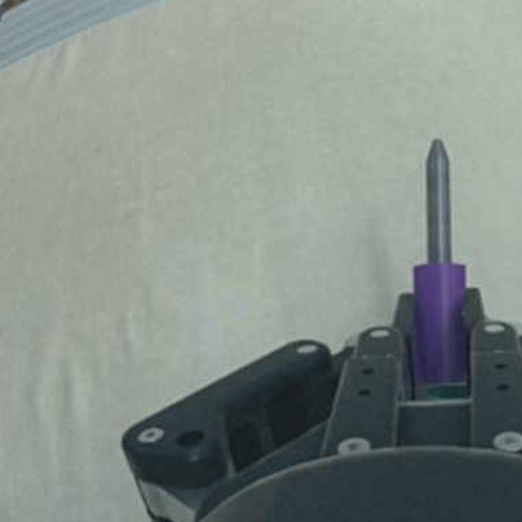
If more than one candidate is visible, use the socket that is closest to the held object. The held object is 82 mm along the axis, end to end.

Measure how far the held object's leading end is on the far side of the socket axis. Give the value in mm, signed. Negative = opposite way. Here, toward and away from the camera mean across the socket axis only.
0.1
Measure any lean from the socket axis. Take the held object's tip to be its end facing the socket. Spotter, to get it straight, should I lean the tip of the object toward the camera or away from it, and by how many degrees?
Away from the camera, 10°
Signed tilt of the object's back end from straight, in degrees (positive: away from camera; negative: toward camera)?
+10°
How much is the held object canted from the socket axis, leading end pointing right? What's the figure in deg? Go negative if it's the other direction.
1
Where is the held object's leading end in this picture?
(441, 382)
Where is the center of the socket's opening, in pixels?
(453, 391)
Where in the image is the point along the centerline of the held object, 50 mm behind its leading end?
(438, 230)
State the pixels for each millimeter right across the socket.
3.1
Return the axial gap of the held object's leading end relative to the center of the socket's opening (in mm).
3.2 mm
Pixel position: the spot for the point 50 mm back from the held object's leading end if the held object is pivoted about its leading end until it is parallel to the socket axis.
(441, 226)
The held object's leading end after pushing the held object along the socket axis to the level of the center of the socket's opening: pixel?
(441, 391)
